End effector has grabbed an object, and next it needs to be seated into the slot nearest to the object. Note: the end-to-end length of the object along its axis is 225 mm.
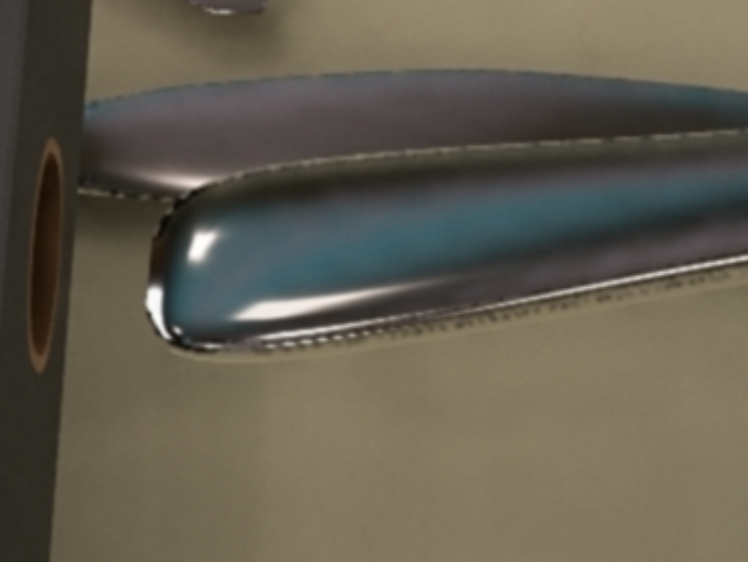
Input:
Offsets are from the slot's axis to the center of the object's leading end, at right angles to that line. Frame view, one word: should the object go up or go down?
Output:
up
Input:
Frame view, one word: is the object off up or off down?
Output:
down
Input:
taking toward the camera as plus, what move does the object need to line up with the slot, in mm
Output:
+3.3 mm
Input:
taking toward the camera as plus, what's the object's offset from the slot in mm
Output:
-3.3 mm
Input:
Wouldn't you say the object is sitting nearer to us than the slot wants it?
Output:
No
